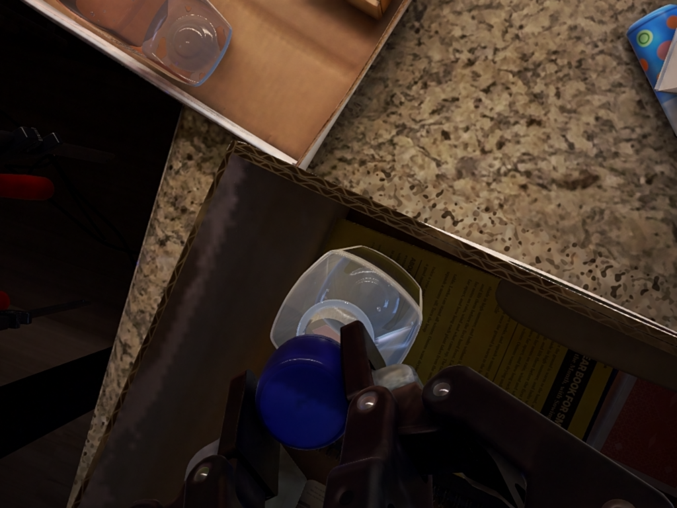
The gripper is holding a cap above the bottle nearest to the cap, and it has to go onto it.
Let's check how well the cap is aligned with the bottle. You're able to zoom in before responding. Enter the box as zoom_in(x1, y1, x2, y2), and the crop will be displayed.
zoom_in(220, 280, 410, 470)
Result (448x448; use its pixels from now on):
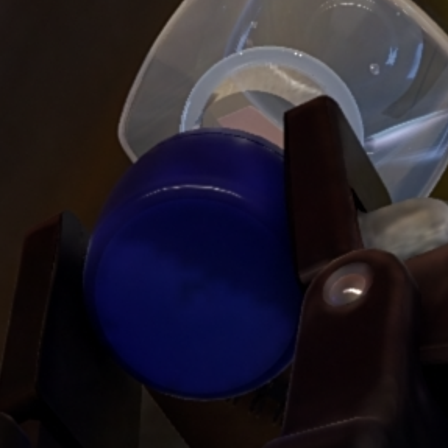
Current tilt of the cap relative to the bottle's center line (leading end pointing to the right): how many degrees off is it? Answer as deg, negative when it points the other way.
-4
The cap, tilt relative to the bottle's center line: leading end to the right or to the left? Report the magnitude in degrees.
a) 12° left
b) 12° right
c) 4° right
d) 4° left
d
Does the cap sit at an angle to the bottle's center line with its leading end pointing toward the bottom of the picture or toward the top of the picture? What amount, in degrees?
up, 7°
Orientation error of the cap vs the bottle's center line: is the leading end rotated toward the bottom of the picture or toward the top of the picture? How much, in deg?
up, 7°
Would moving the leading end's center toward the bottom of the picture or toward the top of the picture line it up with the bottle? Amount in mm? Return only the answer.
up, 2.8 mm
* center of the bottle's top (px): (253, 160)
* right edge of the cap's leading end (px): (328, 230)
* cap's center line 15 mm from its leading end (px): (204, 273)
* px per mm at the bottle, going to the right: 6.0
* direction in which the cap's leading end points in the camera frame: [0.08, -0.16, 0.98]
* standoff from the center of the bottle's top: 33.6 mm
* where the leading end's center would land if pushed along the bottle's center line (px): (259, 176)
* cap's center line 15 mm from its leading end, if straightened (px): (197, 258)
